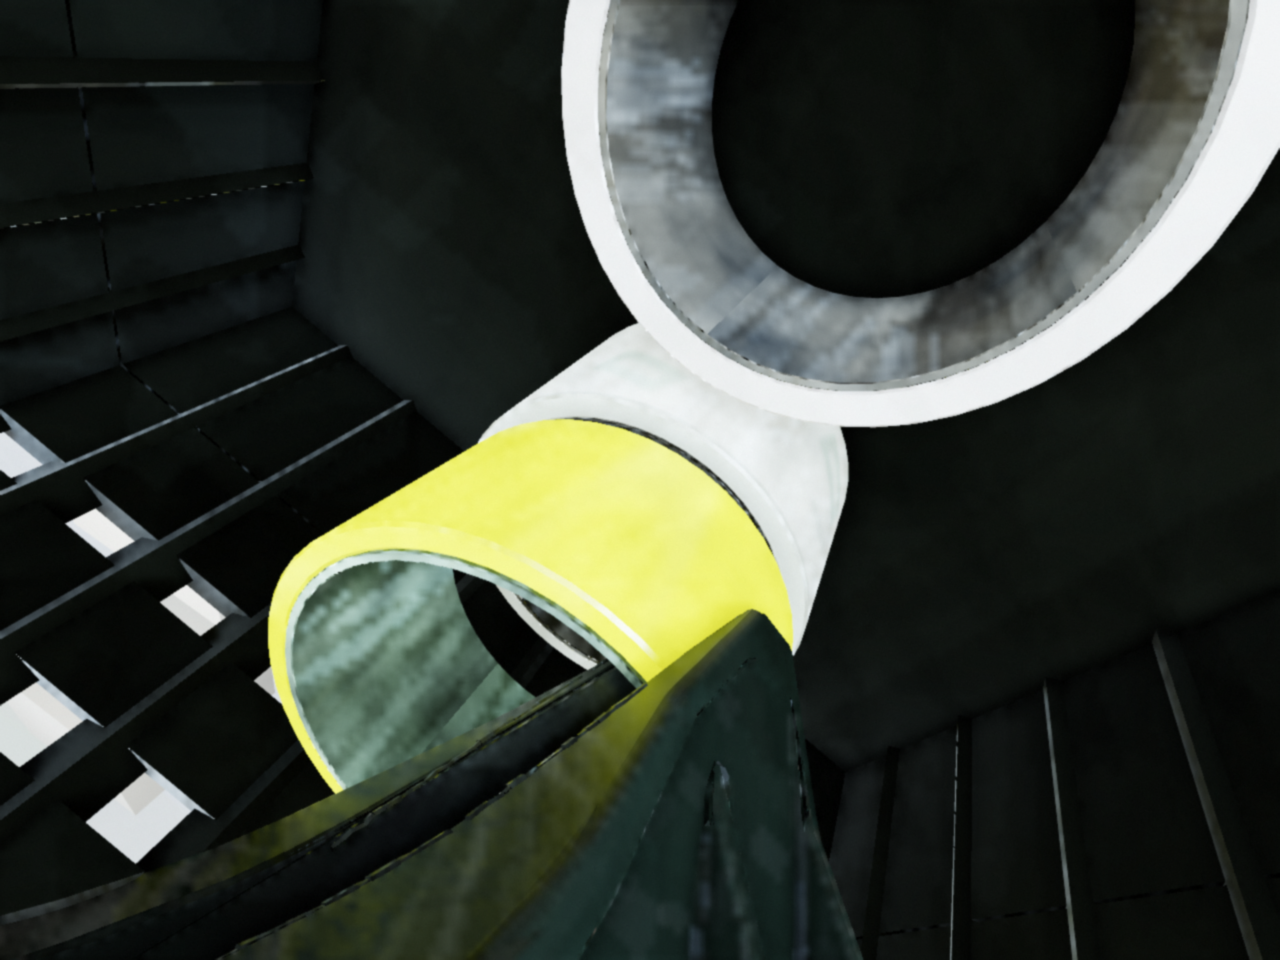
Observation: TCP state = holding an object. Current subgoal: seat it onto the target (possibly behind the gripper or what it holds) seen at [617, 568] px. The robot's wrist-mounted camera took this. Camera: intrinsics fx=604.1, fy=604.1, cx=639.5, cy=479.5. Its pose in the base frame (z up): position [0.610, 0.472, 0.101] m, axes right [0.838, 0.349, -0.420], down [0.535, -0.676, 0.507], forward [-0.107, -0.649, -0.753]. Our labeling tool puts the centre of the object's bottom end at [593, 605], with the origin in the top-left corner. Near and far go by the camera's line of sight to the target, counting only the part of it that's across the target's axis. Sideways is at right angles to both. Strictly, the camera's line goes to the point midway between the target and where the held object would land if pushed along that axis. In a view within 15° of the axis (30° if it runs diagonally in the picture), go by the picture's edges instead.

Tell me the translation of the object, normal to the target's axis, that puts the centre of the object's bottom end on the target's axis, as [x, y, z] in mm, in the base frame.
[-0.6, 0.6, 0.0]

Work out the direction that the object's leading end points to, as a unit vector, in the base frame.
[0.00, -0.16, -0.99]

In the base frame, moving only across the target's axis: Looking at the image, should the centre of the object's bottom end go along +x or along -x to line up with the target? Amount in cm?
-x, 0.1 cm

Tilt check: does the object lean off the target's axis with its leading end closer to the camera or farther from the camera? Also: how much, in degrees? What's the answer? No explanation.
Farther, 9 deg

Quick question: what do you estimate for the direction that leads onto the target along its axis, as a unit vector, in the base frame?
[0.00, 0.00, -1.00]

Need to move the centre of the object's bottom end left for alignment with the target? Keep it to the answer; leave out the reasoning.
Yes

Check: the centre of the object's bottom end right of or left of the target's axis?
Right
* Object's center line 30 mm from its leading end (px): [524, 699]
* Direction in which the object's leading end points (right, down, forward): [0.36, -0.40, 0.85]
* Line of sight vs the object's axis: 44 deg
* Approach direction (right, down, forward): [0.42, -0.51, 0.75]
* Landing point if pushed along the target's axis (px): [618, 571]
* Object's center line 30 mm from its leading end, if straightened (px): [517, 712]
